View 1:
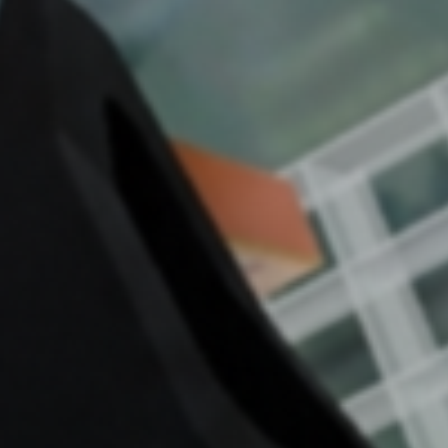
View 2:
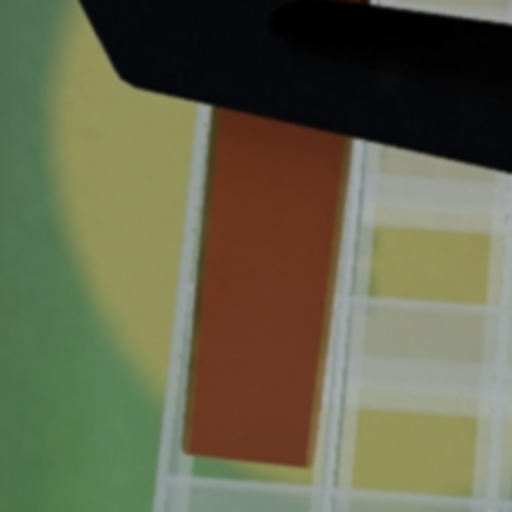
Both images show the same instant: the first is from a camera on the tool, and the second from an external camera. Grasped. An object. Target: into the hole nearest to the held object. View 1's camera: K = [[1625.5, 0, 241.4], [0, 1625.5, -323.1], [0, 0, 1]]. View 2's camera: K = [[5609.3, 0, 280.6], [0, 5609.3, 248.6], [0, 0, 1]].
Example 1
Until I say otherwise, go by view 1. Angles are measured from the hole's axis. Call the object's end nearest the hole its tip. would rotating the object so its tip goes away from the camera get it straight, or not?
no
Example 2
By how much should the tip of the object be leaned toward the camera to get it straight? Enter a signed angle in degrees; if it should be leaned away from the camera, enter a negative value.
5°
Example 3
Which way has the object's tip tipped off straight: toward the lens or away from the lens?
Away from the lens, by 5°.
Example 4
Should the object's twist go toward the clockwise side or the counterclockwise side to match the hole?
counterclockwise
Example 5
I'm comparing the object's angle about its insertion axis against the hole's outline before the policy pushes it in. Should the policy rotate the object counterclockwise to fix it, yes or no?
Yes.
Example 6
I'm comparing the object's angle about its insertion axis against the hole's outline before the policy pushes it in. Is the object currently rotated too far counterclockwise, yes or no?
No.
